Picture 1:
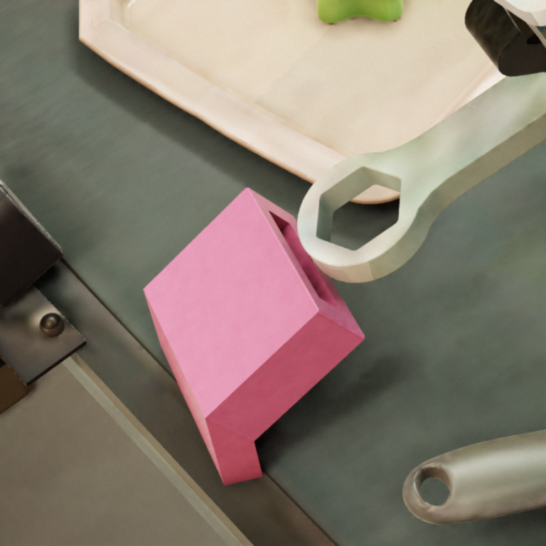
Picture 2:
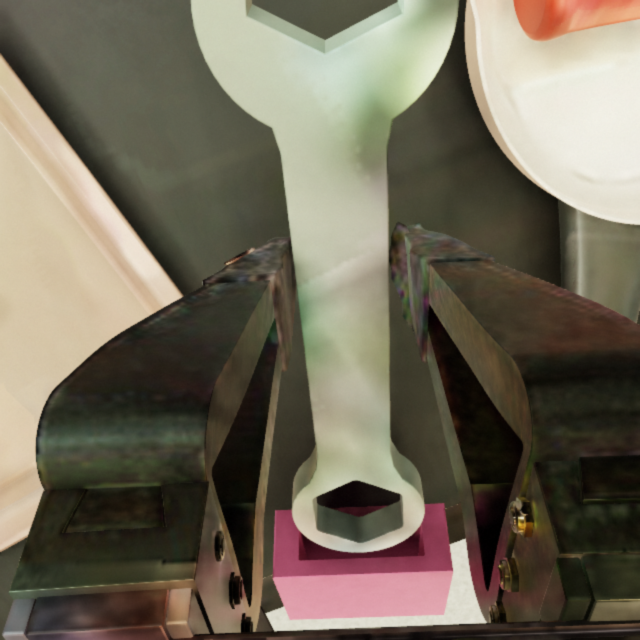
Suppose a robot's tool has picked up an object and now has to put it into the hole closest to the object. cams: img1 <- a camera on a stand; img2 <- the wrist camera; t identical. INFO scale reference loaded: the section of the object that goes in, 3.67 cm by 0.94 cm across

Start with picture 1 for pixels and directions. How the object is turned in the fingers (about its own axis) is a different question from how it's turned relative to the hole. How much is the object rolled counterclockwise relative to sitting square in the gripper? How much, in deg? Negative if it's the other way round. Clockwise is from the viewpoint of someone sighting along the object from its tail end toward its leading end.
-1

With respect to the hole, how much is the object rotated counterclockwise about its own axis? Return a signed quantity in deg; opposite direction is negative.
0

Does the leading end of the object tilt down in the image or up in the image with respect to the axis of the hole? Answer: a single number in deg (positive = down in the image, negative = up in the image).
-10

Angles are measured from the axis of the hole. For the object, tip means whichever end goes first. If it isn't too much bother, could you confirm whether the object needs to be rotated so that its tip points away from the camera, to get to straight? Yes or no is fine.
Yes

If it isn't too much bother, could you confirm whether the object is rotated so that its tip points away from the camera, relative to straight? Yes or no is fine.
No

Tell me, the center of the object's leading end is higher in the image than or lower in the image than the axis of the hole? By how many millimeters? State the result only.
0.1 mm higher

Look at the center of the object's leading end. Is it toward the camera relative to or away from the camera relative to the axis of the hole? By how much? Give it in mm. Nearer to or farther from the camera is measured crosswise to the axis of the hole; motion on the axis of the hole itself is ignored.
0.1 mm toward
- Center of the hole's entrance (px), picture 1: [304, 259]
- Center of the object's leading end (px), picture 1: [309, 254]
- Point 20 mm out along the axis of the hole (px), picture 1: [355, 210]
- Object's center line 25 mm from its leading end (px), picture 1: [384, 203]
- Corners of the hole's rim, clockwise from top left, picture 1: [268, 209], [290, 223], [341, 310], [319, 297]
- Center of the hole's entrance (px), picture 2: [360, 541]
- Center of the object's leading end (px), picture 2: [360, 539]
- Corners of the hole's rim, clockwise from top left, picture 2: [298, 527], [421, 522], [424, 555], [298, 560]
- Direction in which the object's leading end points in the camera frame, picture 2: [0.07, 0.80, 0.60]
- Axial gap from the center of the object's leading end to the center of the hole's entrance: 2.0 mm
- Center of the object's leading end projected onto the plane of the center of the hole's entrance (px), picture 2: [360, 541]
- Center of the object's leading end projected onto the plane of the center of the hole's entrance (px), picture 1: [303, 259]

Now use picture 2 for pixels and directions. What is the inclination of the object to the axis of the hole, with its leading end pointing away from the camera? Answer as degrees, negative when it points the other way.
-14
